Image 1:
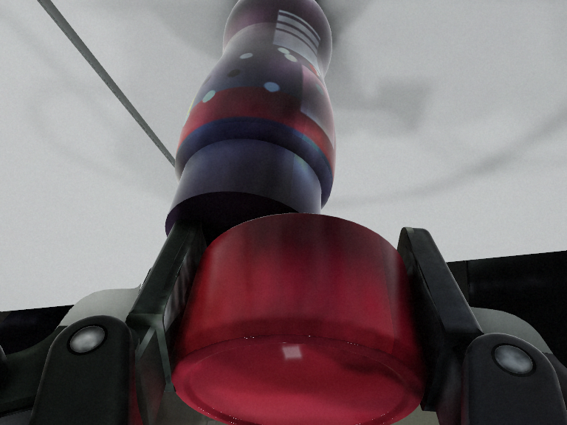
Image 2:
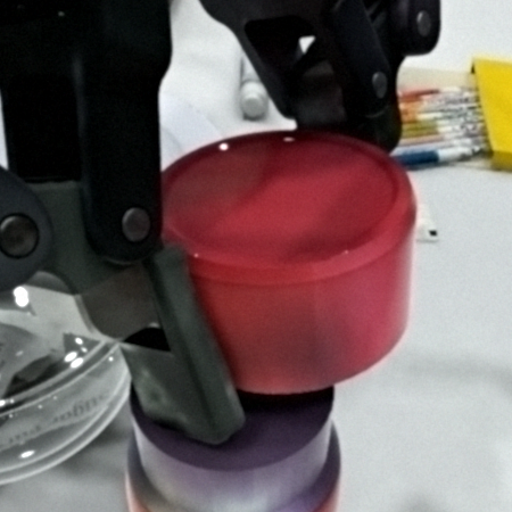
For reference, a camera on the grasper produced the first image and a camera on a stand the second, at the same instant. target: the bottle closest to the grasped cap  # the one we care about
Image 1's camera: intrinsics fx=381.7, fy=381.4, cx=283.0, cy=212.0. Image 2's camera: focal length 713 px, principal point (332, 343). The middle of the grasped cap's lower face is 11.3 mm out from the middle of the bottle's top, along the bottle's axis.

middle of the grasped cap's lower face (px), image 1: (299, 285)
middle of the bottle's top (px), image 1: (242, 242)
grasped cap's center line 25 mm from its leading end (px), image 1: (294, 386)
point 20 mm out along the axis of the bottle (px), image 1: (229, 311)
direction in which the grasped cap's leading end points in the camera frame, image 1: [0.08, -0.69, 0.72]
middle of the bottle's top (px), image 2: (233, 384)
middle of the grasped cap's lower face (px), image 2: (288, 305)
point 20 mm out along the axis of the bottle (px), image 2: (231, 314)
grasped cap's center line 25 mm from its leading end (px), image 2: (278, 197)
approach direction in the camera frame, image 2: [-0.08, 0.69, 0.72]
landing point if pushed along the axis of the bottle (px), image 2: (286, 342)
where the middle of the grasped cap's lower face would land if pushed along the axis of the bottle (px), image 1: (302, 247)
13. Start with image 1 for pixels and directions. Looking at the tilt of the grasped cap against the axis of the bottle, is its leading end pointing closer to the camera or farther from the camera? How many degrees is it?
farther, 8 degrees
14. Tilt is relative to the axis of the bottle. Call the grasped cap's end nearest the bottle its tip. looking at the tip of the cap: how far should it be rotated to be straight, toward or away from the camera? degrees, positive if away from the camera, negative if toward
-8°
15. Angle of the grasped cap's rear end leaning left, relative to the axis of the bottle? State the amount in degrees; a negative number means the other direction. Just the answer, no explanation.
0
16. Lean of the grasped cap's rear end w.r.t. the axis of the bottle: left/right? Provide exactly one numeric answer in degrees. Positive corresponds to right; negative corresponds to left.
0
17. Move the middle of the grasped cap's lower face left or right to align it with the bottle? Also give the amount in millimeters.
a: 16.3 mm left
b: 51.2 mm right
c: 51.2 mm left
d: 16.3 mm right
a
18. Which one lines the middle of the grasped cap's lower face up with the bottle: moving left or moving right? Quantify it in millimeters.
left, 16.3 mm
